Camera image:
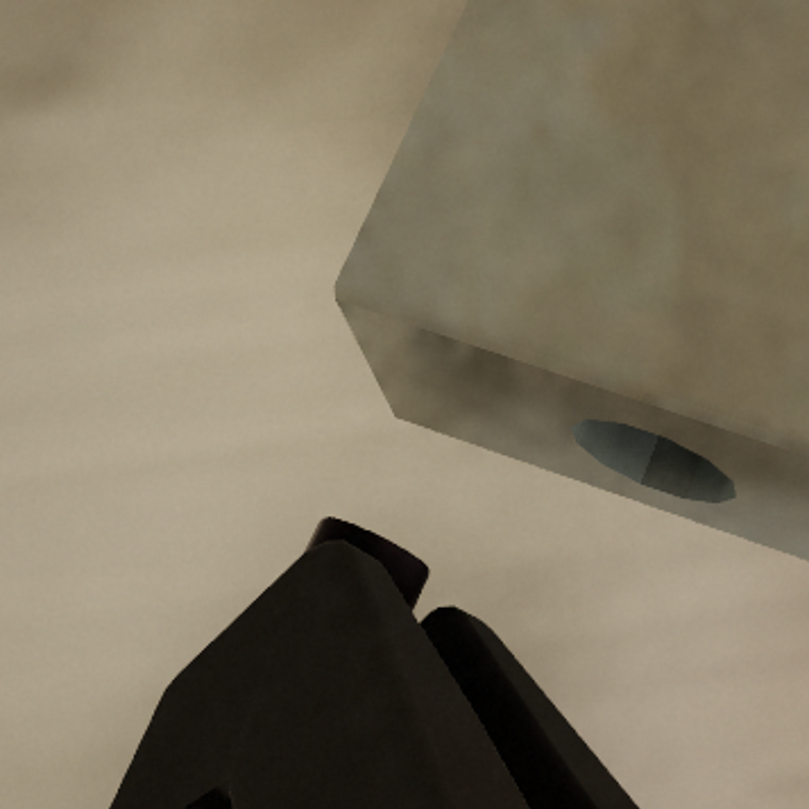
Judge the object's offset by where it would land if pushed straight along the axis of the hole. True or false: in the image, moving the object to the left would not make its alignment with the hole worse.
False
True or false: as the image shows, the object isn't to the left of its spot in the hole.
False
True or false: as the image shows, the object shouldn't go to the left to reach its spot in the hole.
True
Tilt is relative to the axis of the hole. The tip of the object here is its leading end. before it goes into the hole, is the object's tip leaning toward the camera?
yes
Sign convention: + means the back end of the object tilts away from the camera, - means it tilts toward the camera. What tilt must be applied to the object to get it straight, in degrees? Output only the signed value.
-4
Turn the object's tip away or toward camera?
away
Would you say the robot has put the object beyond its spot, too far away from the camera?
Yes
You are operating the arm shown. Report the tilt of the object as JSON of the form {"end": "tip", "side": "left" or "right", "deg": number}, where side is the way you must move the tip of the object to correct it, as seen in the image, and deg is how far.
{"end": "tip", "side": "left", "deg": 2}
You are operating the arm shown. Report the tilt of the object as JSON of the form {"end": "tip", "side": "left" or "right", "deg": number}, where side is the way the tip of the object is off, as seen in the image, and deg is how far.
{"end": "tip", "side": "right", "deg": 2}
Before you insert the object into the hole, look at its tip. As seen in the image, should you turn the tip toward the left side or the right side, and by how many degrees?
The left side, 2 degrees
